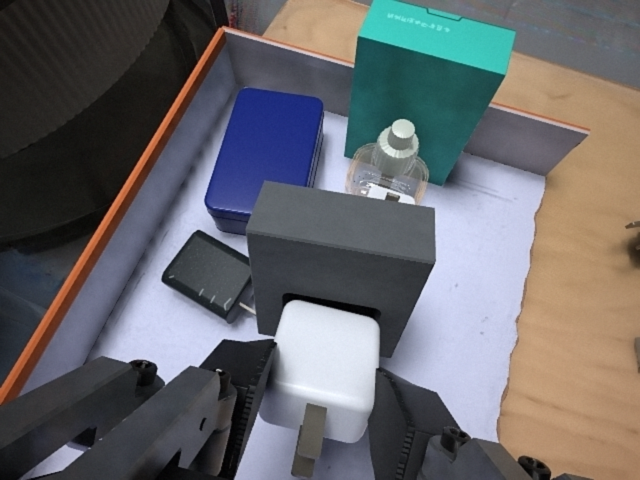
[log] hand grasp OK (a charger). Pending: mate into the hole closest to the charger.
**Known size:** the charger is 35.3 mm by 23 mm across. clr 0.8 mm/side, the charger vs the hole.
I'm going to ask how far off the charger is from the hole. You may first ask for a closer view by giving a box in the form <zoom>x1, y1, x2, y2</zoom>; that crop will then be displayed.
<zoom>130, 180, 430, 480</zoom>
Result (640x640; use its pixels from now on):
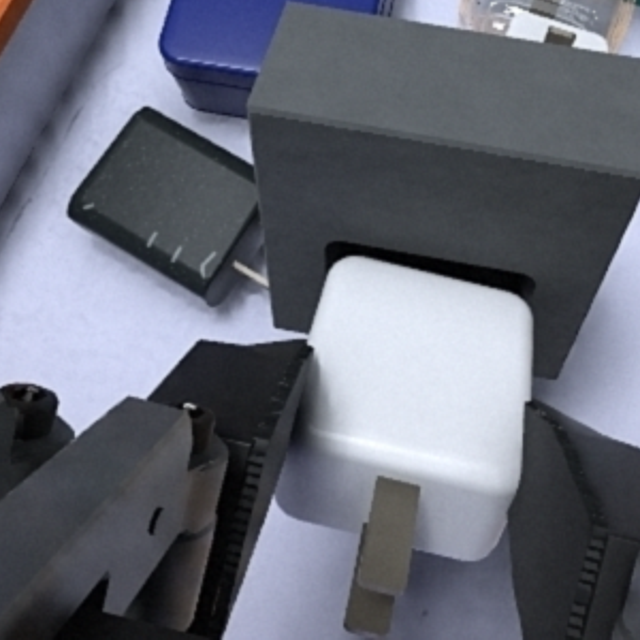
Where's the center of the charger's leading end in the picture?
(424, 310)
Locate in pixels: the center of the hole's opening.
(425, 293)
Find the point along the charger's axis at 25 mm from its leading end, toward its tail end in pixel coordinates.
(403, 430)
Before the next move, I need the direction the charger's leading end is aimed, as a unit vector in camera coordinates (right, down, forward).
[0.14, -0.56, 0.81]
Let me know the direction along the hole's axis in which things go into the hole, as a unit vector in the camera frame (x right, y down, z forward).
[0.17, -0.75, 0.64]
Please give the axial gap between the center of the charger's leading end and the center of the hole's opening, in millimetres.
4
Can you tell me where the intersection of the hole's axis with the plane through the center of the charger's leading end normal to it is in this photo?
(422, 310)
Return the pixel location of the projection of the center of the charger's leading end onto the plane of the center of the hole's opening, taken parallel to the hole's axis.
(427, 293)
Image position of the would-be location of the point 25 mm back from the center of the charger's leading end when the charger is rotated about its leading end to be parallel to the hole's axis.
(399, 449)
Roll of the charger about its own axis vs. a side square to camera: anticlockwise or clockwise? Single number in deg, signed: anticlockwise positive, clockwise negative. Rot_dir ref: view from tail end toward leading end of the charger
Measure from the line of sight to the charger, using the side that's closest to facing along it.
-5
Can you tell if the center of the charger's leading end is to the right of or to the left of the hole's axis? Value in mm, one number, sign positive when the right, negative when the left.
0
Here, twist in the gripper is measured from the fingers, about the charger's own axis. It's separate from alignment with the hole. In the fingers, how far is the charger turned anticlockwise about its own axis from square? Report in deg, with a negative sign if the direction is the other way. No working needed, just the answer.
0
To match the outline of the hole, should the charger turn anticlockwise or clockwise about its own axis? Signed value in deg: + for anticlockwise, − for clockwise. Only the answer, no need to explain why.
5
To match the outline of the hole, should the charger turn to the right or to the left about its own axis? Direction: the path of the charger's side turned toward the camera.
Left
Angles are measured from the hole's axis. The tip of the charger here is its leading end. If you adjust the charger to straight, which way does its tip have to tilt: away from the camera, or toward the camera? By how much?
Toward the camera, 15 degrees
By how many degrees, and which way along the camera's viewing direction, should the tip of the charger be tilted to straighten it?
15° toward the camera
